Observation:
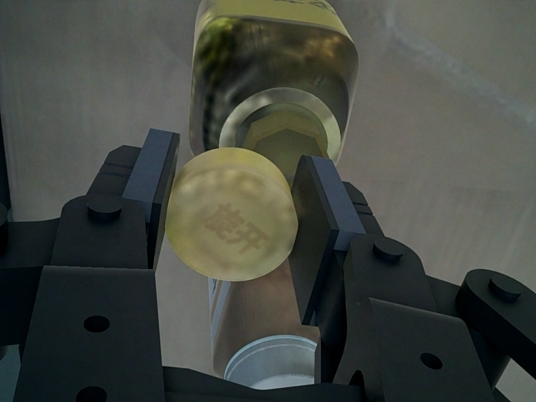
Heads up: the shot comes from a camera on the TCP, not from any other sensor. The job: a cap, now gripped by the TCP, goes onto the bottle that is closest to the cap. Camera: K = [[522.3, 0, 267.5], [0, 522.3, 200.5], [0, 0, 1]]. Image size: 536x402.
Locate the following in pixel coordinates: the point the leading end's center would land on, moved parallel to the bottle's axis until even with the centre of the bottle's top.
(229, 170)
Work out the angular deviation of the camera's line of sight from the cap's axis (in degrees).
28°
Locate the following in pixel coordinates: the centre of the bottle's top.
(286, 166)
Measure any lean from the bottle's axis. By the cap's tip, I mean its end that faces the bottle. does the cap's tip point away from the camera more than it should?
yes
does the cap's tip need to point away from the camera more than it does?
no
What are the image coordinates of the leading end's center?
(230, 201)
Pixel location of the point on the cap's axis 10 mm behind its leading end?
(229, 221)
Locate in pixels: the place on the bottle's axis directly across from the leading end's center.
(293, 196)
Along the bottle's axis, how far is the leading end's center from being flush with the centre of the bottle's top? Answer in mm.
17 mm
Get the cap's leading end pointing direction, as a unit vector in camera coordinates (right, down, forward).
[-0.05, -0.46, 0.88]
